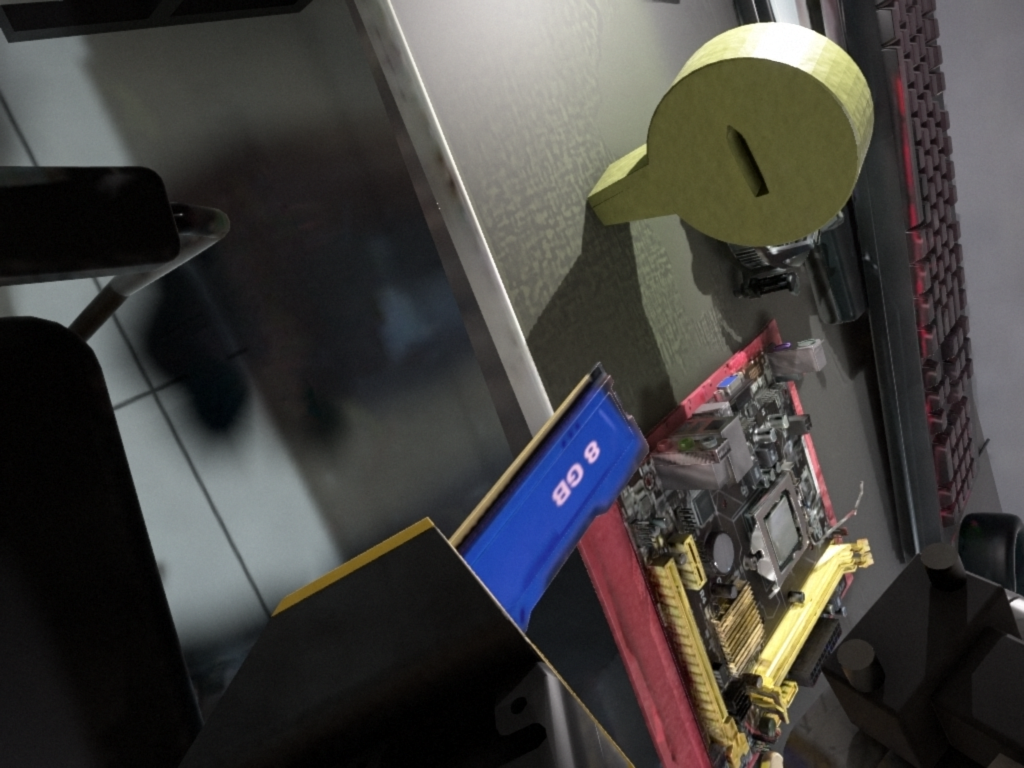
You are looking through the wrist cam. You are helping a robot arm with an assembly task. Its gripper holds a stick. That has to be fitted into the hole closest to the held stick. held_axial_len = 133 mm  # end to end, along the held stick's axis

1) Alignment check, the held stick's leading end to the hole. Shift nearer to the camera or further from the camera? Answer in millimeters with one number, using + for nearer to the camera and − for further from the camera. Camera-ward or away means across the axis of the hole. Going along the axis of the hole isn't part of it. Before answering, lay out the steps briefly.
Leading end at (621, 405), hole at (745, 161)
Gap along the axis ≈ 137.2 mm
Pushed straight in, it lands at (745, 161)
Its miss has a component of 0.1 px nearer to the camera
Scale that way ≈ 2.22 px/mm
Offset = 0.1 / 2.22 = 0.0 mm
So: 0.0
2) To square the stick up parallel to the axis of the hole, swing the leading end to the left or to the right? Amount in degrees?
8 degrees left
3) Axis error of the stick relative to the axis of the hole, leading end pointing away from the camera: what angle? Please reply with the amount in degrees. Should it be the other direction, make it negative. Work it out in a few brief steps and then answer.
Leading end at (621, 405)
50 mm back along its center line: (532, 523)
If it were straight, that would be at (552, 541)
The difference has a component of 4.4 px nearer to the camera
At about 1.62 px/mm, that's 4.4 / 1.62 = 2.7 mm
Its rear end leans asin(2.7 / 50) = 3° that way, so its leading end points further from the camera
So: 3
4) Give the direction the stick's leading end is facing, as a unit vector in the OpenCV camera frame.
[0.55, -0.60, 0.57]
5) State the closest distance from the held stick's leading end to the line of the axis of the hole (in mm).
0.2
